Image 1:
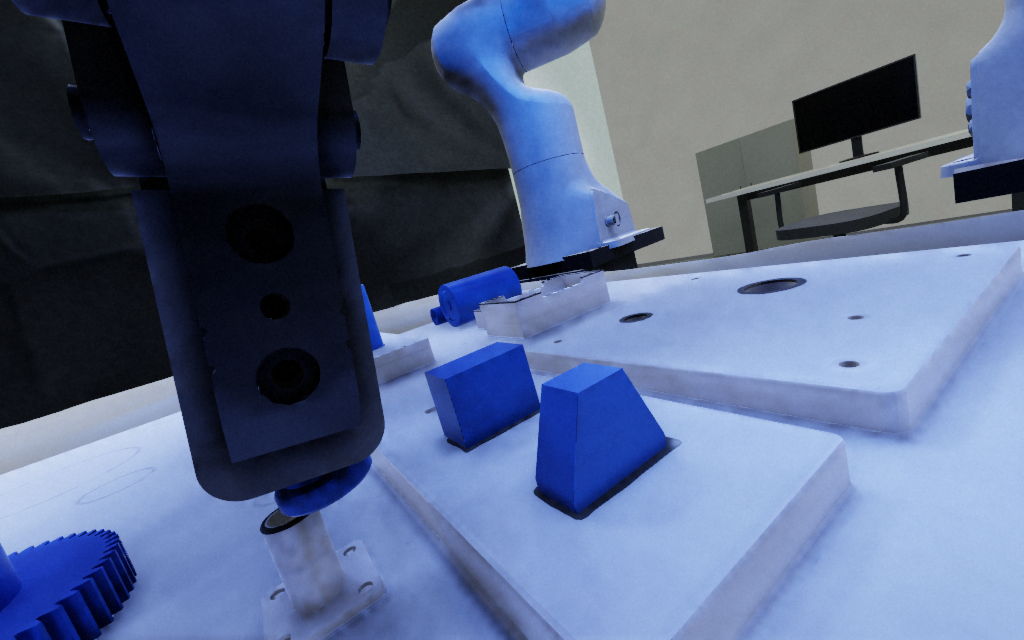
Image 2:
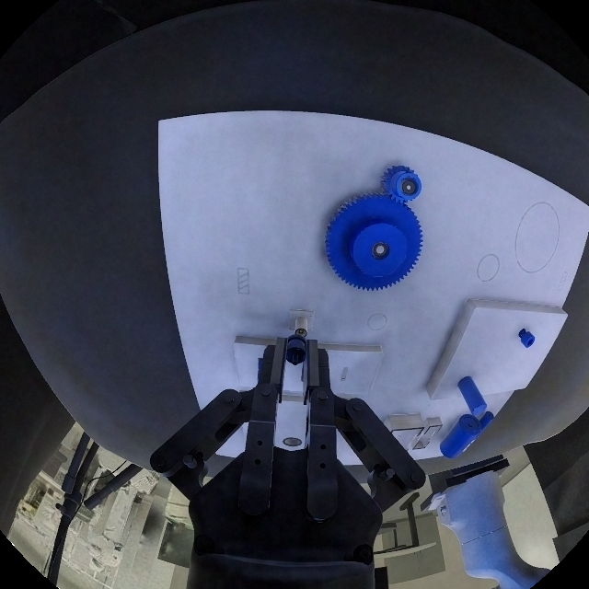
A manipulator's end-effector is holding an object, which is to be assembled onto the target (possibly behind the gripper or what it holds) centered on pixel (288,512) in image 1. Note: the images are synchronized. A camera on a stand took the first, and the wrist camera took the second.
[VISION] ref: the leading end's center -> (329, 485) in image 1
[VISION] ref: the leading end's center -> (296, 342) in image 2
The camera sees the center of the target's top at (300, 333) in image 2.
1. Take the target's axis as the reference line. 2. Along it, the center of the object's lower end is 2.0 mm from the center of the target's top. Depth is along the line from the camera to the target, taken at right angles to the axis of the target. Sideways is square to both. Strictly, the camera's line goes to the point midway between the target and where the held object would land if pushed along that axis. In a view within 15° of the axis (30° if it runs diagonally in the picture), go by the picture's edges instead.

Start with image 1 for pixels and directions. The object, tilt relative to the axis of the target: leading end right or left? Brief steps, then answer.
Leading end at (329, 485)
10 mm back along its center line: (303, 432)
If it were straight, that would be at (308, 429)
The difference has a component of 5.7 px left
At about 7.25 px/mm, that's 5.7 / 7.25 = 0.8 mm
Its back end leans asin(0.8 / 10) = 5° that way, so its leading end points right
So: right

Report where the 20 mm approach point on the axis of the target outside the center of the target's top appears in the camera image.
(241, 398)

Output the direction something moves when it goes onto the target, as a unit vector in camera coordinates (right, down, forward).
[0.26, 0.95, 0.17]

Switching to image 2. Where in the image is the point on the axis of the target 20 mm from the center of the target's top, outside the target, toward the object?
(300, 352)

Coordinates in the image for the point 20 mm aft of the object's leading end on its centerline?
(295, 360)

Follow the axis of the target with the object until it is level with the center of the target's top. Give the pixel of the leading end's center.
(296, 341)

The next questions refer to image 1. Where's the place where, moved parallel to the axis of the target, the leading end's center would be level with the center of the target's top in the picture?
(333, 496)
